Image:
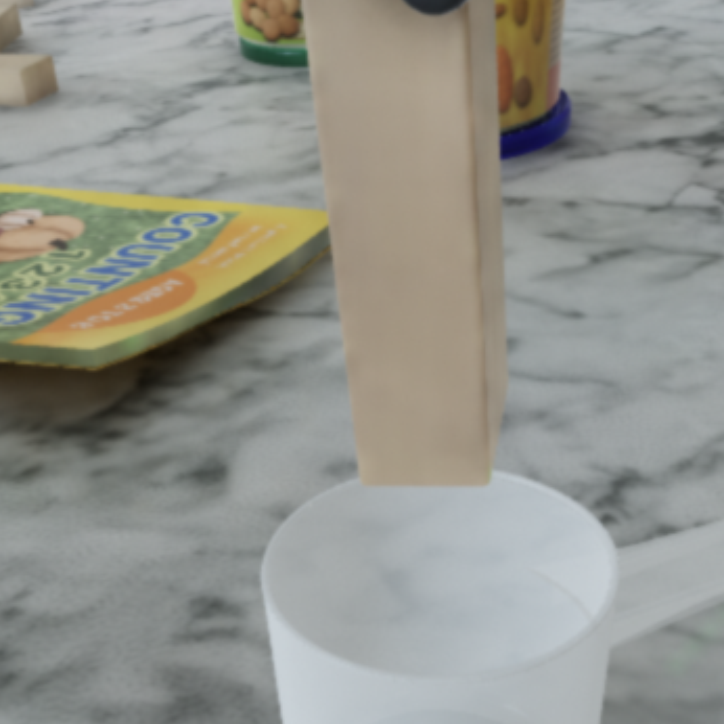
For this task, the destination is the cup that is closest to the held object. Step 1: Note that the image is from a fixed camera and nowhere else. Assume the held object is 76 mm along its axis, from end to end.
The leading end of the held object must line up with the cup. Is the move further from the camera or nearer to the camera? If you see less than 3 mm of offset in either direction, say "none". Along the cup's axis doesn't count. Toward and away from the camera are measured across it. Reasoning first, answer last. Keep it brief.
Bottom at [437, 436], cup at [436, 559]
Gap along the axis ≈ 18.0 mm
Pushed straight in, it lands at [438, 551]
Its miss has a component of 8.3 px further from the camera
Scale that way ≈ 4.49 px/mm
Offset = 8.3 / 4.49 = 1.8 mm
So: none

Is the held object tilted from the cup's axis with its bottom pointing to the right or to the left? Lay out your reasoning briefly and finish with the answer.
Bottom at [437, 436]
30 mm back along its center line: [419, 198]
If it were straight, that would be at [436, 199]
The difference has a component of 16.3 px to the left
At about 9.22 px/mm, that's 16.3 / 9.22 = 1.8 mm
Its tail end leans asin(1.8 / 30) = 3° that way, so its bottom points to the right
So: right

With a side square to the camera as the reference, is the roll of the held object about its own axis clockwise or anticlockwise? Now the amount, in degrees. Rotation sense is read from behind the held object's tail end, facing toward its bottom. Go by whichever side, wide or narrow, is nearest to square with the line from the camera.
clockwise, 10 degrees

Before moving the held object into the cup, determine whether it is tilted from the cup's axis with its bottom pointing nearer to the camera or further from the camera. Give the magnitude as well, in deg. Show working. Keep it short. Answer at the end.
If it were straight, the held object would be seen about 59° from end-on
It's seen about 61° from end-on
Its tail end leans 61 - 59 = 2° further from the camera, so its bottom points nearer to the camera
So: nearer, 2 degrees

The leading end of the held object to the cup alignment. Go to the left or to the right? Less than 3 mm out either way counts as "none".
none

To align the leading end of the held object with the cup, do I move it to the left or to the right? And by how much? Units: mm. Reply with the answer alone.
left, 0.3 mm

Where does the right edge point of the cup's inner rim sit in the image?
[610, 557]

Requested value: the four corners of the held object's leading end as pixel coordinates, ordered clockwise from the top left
[393, 390], [508, 388], [490, 489], [359, 489]

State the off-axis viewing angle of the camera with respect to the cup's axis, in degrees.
53 degrees

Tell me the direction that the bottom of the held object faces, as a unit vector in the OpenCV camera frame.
[0.16, 0.80, 0.58]

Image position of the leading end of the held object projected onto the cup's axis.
[435, 444]
